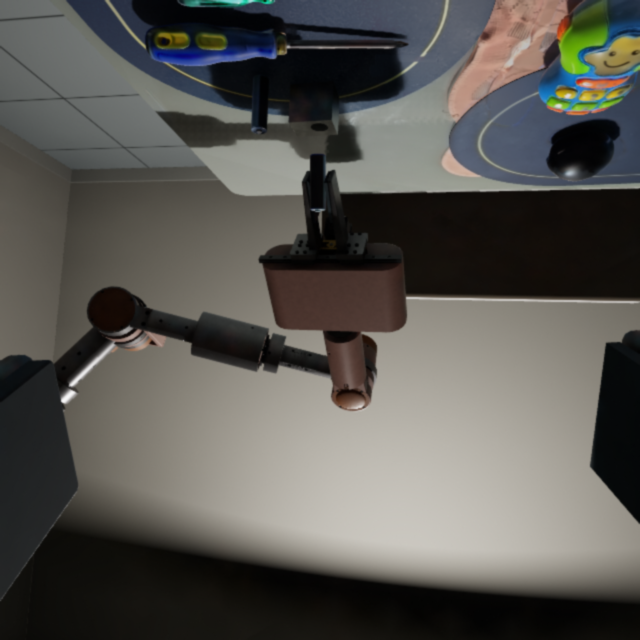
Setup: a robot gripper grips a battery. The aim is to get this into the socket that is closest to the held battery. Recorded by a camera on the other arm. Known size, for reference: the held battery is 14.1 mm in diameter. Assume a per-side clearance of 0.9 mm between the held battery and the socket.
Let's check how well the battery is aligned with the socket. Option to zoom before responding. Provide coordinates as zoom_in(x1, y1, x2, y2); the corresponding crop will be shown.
zoom_in(260, 90, 400, 230)
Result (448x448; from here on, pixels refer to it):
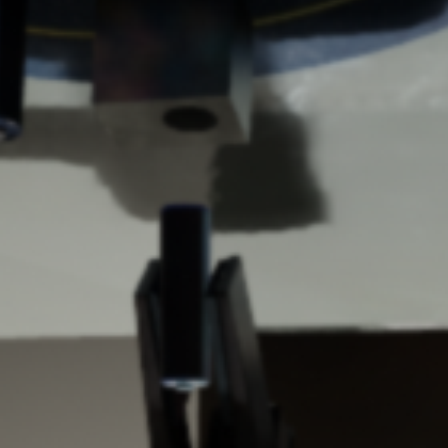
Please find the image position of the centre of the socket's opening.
(190, 119)
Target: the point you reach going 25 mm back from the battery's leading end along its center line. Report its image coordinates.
(185, 298)
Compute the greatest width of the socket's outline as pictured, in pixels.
56 px
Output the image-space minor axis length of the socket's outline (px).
26 px
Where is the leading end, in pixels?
(185, 207)
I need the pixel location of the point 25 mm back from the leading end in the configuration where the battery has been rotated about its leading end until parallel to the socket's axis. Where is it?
(181, 293)
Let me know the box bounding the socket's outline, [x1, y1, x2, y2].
[162, 106, 217, 132]
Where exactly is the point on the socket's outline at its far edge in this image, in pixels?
(189, 132)
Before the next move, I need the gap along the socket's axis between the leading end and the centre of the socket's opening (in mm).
27.2 mm
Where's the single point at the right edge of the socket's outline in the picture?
(218, 121)
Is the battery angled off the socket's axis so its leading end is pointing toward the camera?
yes
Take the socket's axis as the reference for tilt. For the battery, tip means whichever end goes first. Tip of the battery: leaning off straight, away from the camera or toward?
Toward
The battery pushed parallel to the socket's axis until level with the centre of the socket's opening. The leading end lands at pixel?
(189, 115)
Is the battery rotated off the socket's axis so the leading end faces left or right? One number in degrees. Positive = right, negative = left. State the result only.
-2.6
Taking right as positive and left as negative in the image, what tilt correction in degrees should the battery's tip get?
2.6°
